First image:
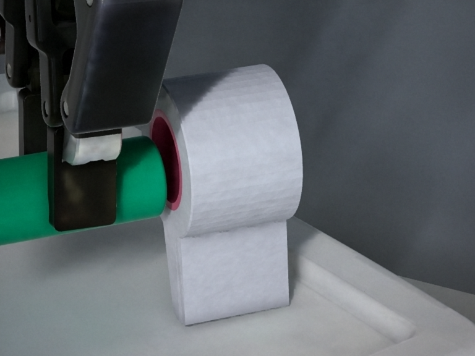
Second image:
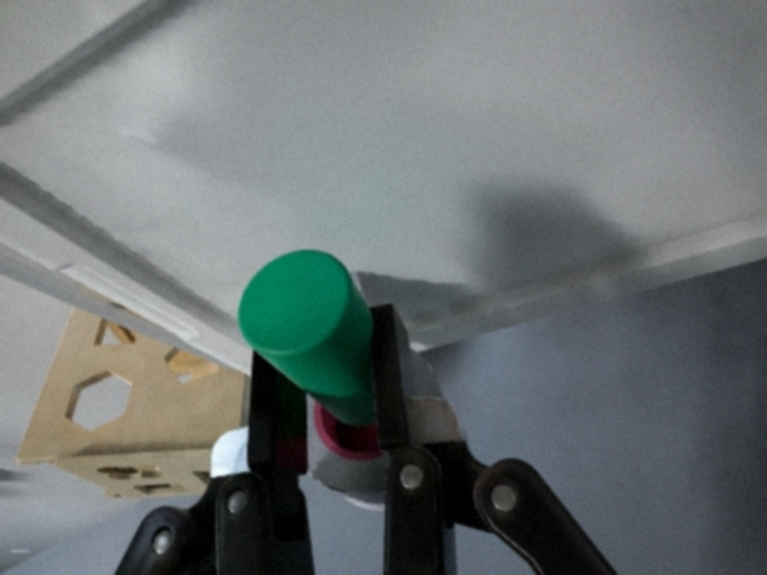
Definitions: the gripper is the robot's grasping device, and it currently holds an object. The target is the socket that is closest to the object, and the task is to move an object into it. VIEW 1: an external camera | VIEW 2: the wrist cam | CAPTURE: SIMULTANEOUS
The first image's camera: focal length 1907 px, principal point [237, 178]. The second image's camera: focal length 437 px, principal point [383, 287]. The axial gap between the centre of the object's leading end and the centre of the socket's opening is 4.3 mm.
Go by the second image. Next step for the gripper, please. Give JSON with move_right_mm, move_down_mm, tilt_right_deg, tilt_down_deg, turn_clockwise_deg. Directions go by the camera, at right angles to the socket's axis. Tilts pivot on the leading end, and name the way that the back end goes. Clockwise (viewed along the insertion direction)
{"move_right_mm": -1.3, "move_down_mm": 6.2, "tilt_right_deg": 3, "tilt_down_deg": -2, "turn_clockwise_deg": 0}
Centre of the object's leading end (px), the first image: [152, 175]
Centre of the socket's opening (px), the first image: [165, 159]
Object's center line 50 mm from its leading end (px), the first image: [15, 199]
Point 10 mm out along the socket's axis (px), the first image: [137, 164]
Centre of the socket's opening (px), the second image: [363, 406]
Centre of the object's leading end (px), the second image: [364, 385]
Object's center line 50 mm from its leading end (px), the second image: [310, 320]
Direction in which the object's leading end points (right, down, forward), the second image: [0.24, 0.51, 0.82]
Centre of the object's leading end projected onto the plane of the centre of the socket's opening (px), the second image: [367, 389]
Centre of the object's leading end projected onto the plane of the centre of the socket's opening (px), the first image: [164, 173]
